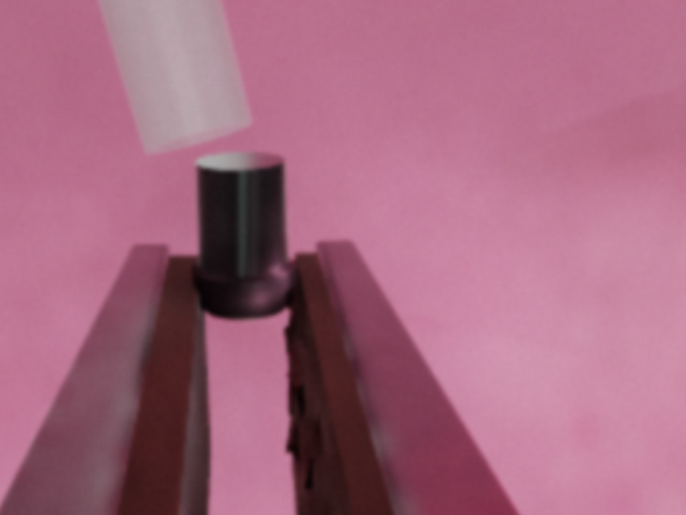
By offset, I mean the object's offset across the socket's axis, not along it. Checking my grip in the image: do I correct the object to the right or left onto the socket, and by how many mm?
Left, 2.8 mm

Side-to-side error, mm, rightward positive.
2.8 mm

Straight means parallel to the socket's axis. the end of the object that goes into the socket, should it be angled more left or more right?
left

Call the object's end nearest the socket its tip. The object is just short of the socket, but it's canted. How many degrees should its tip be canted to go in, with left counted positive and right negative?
+13°

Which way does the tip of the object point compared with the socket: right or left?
Right

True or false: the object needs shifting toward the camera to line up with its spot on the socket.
False

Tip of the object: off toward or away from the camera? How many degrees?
Toward, 4°

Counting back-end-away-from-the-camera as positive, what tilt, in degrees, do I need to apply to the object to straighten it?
-4 degrees

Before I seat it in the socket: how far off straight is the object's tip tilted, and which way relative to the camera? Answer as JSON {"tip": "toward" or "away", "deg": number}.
{"tip": "toward", "deg": 4}
